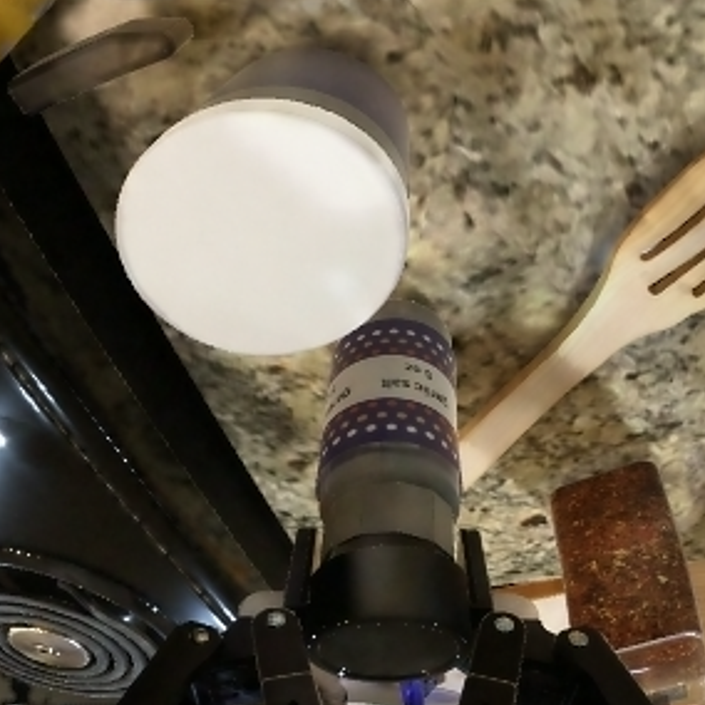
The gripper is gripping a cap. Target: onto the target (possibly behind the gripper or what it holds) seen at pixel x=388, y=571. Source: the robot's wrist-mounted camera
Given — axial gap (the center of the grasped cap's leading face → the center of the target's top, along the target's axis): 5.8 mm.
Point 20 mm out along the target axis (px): [387, 633]
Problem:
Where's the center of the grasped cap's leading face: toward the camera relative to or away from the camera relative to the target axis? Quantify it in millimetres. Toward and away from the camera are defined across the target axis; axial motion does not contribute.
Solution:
1.6 mm toward
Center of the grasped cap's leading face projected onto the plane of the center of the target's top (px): [390, 568]
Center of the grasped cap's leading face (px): [390, 586]
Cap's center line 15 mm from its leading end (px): [389, 634]
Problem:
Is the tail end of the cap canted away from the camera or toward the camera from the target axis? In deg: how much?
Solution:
2° away
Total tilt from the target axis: 2°
